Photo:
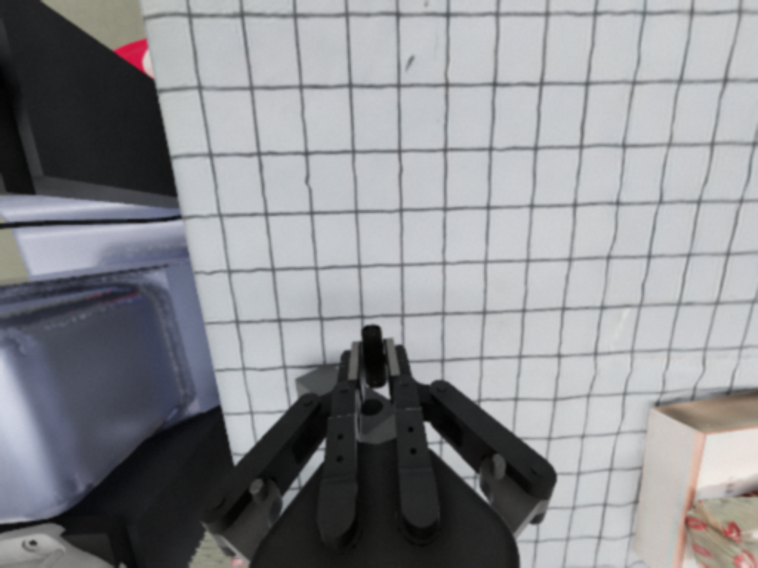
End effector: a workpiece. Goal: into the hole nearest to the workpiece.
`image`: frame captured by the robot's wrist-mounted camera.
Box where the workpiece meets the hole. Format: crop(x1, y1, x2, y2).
crop(260, 290, 430, 460)
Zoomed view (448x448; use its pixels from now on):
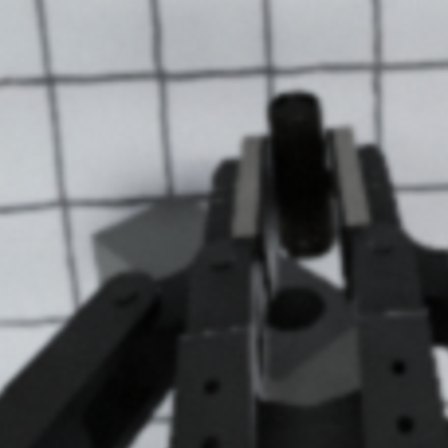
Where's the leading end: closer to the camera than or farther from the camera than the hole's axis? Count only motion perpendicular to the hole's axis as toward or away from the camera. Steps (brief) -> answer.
Leading end at (308, 239), hole at (292, 308)
Gap along the axis ≈ 16.0 mm
Pushed straight in, it lands at (312, 290)
Its miss has a component of 14.9 px farther from the camera
Scale that way ≈ 2.35 px/mm
Offset = 14.9 / 2.35 = 6.3 mm
Answer: Farther
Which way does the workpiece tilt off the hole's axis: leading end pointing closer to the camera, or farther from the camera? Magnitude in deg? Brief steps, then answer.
If it were straight, the workpiece would be seen about 58° from end-on
It's seen about 48° from end-on
Its back end leans 58 - 48 = 10° closer to the camera, so its leading end points farther from the camera
Answer: Farther, 10 degrees
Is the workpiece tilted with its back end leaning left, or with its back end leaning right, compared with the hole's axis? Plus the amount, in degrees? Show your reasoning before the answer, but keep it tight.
Leading end at (308, 239)
30 mm back along its center line: (298, 148)
If it were straight, that would be at (299, 138)
The difference has a component of 2.1 px left
At about 3.84 px/mm, that's 2.1 / 3.84 = 0.5 mm
Its back end leans asin(0.5 / 30) = 1° that way, so its leading end points right
Answer: Left, 1 degree
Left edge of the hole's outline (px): (258, 312)
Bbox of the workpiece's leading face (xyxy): [278, 219, 337, 261]
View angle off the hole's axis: 53 degrees
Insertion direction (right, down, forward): [0.08, 0.97, 0.21]
